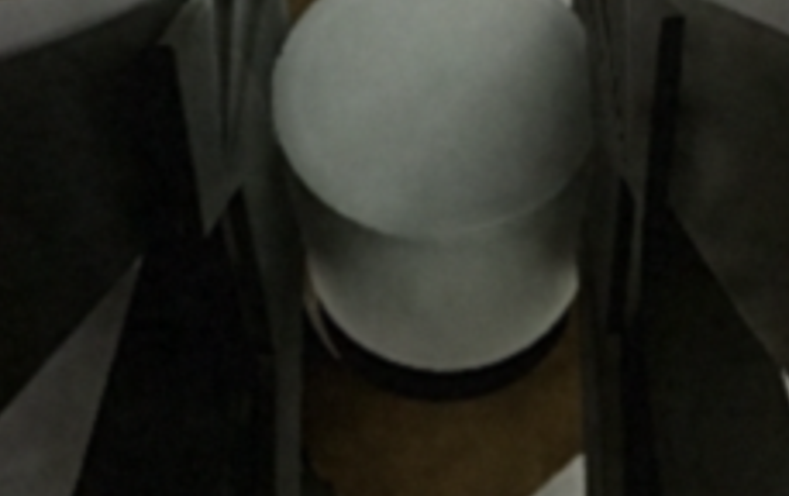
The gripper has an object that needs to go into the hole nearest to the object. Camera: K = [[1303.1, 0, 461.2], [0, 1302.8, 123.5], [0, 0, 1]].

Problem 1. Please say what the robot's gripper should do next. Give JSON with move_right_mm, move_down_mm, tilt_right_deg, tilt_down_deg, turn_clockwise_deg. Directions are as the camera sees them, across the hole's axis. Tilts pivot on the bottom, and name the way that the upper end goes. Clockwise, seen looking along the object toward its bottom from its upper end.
{"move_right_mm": -0.5, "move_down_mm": 0.3, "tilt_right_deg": 1, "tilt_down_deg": 13, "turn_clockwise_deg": 0}

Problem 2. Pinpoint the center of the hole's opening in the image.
(441, 255)

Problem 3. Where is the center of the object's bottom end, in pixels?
(446, 235)

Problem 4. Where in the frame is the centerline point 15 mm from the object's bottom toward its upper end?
(440, 136)

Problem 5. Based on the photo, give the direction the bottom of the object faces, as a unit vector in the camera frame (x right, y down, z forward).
[0.01, 0.47, 0.88]

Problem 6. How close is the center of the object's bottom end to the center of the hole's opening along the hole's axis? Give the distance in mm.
Unclear from nearly end-on: about 0 to 9 mm. A side view would help.

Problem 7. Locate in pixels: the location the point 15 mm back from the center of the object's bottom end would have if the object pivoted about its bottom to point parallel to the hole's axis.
(442, 189)

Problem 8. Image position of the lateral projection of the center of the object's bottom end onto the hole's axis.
(439, 239)

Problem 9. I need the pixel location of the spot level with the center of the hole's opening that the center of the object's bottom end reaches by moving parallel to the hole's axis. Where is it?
(447, 252)
